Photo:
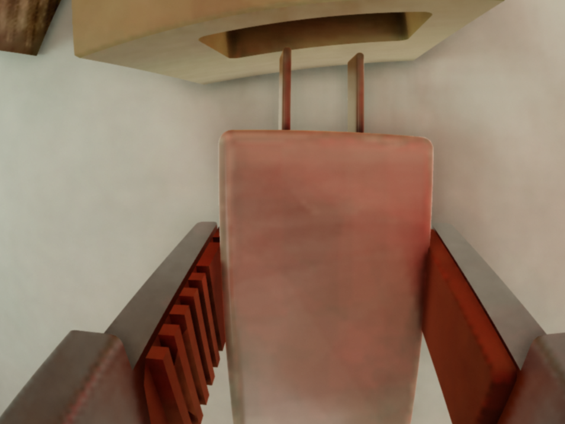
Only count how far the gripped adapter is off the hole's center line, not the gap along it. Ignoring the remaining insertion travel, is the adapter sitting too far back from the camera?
Yes.
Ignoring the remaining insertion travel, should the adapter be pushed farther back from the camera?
No.
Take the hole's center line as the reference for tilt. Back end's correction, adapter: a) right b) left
a
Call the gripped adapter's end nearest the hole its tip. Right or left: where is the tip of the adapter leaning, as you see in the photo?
right
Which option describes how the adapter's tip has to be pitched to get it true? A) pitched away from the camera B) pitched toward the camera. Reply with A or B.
B
